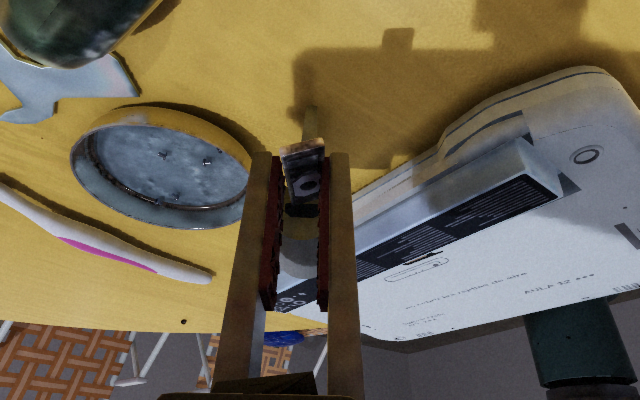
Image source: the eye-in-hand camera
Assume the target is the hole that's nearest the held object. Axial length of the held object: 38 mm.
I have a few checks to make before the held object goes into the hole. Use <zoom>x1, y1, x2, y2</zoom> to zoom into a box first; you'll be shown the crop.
<zoom>220, 120, 370, 270</zoom>
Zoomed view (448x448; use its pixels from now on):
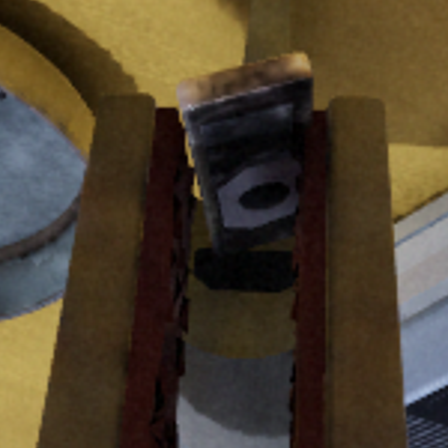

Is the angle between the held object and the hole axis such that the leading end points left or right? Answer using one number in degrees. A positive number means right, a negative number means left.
1.0

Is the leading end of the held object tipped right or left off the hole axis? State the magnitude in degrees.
Right, 1.0°

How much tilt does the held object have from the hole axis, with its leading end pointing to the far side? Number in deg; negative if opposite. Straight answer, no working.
12.8

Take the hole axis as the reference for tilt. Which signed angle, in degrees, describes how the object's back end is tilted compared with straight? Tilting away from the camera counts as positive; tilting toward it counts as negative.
-12.8°

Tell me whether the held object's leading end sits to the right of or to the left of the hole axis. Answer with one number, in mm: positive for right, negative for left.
1.6

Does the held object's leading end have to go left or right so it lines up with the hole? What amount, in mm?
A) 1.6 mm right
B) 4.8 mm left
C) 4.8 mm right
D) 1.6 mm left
D

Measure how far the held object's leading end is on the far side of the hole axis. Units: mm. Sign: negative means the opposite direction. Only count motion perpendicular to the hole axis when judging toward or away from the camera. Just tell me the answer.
-0.2

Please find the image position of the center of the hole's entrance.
(248, 270)

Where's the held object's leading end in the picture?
(260, 236)

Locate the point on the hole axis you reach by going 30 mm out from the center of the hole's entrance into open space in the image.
(239, 108)

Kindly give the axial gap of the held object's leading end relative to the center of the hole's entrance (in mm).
7.5 mm

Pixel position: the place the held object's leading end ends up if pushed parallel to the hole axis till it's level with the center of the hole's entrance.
(261, 270)

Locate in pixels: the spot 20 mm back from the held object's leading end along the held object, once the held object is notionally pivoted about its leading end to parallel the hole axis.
(256, 125)
